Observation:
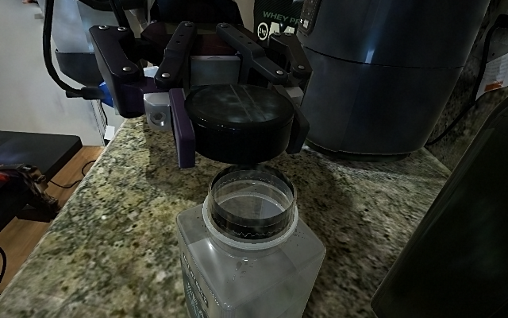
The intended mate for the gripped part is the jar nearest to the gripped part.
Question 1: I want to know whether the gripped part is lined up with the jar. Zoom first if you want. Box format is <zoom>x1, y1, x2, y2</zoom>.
<zoom>140, 70, 330, 260</zoom>
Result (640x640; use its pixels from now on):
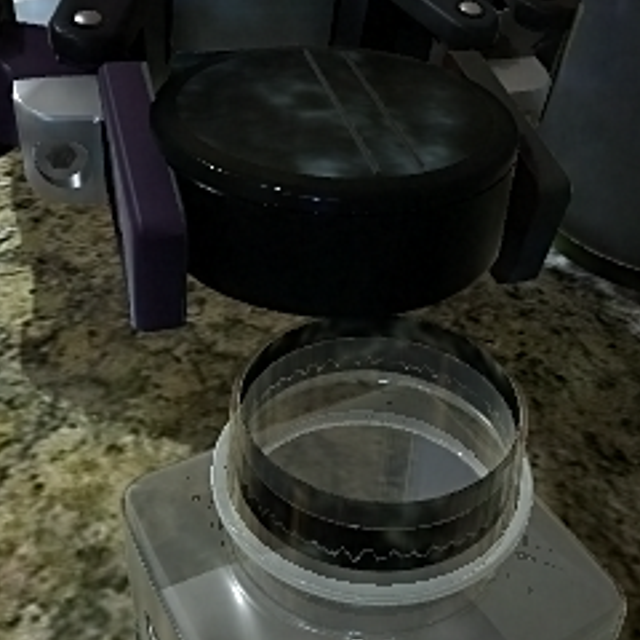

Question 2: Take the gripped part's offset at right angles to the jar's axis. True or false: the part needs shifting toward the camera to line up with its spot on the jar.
True

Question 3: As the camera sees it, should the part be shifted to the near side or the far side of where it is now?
the near side

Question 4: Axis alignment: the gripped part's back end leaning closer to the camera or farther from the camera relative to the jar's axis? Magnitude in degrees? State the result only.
0°

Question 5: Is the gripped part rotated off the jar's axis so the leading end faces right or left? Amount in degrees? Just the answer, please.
0°

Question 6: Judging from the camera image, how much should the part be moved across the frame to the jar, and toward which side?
10.3 mm toward the right

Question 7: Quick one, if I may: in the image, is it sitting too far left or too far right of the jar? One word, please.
left

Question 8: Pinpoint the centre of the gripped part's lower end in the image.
[331, 219]

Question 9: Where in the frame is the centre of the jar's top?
[381, 395]

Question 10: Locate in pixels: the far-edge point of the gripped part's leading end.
[341, 146]

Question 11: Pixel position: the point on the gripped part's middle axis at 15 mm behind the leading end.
[336, 133]

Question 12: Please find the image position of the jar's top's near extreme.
[377, 510]

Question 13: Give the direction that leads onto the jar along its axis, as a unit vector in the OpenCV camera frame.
[-0.08, 0.82, 0.57]

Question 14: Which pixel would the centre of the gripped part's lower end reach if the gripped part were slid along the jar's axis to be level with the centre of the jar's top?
[324, 341]

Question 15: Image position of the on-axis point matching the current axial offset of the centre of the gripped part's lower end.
[394, 270]
